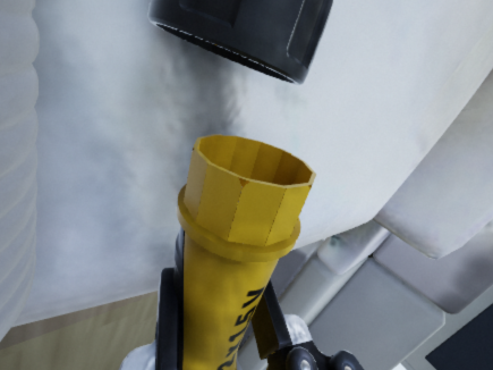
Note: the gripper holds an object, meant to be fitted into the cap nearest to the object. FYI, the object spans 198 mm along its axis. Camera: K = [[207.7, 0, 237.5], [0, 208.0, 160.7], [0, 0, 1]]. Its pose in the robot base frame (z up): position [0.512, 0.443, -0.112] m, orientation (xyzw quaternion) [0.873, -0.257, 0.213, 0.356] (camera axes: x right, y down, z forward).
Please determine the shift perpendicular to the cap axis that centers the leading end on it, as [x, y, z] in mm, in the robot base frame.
[-8.8, 9.1, -16.9]
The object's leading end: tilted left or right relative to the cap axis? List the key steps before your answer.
Leading end at (255, 155)
50 mm back along its center line: (225, 255)
If it were straight, that would be at (213, 250)
The difference has a component of 13.0 px right
At about 2.17 px/mm, that's 13.0 / 2.17 = 6.0 mm
Its tail end leans asin(6.0 / 50) = 7° that way, so its leading end points left
=> left
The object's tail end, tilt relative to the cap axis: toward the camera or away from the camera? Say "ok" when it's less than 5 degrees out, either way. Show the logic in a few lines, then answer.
If it were straight, the object would be seen about 108° from end-on
It's seen about 108° from end-on
Its tail end leans 108 - 108 = 0°
=> ok
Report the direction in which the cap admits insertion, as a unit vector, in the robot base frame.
[0.72, 0.69, 0.00]
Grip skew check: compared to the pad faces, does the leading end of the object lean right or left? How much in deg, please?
0 degrees
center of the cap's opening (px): (229, 56)
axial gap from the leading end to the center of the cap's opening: 27.7 mm
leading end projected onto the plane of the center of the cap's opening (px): (288, 80)
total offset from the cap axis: 21.1 mm
